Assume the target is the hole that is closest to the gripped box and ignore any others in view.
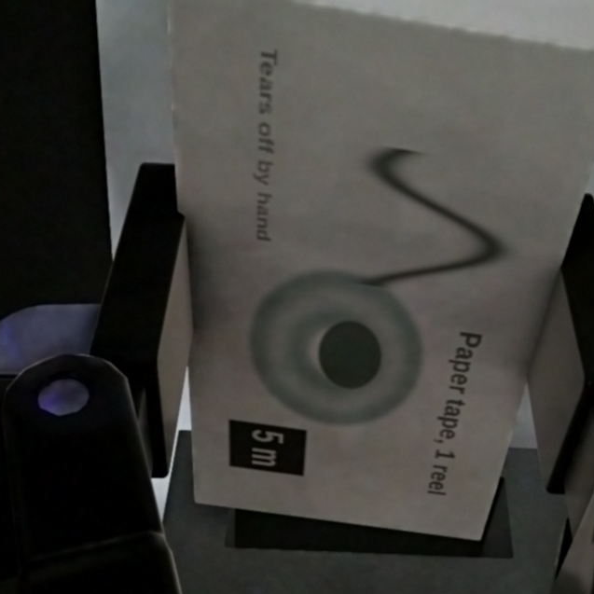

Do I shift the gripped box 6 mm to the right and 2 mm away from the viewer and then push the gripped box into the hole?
Not yet. Roll the gripped box 6° anticlockwise, as seen from its back end. Then make that move, and slide it straight in.
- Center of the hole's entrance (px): x=371, y=510
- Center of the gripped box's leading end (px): x=344, y=485
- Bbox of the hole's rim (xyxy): [224, 463, 514, 558]
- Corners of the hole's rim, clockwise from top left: x=234, y=463, x=504, y=477, x=514, y=558, x=224, y=547
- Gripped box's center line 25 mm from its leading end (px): x=356, y=392
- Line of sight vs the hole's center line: 36°
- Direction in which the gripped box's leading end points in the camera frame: [-0.14, 0.70, 0.70]
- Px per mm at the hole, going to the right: 5.4
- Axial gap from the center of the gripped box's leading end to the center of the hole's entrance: 9 mm
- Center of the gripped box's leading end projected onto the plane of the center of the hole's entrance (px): x=340, y=517
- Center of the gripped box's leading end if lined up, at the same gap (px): x=376, y=479
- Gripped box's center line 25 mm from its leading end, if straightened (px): x=356, y=389
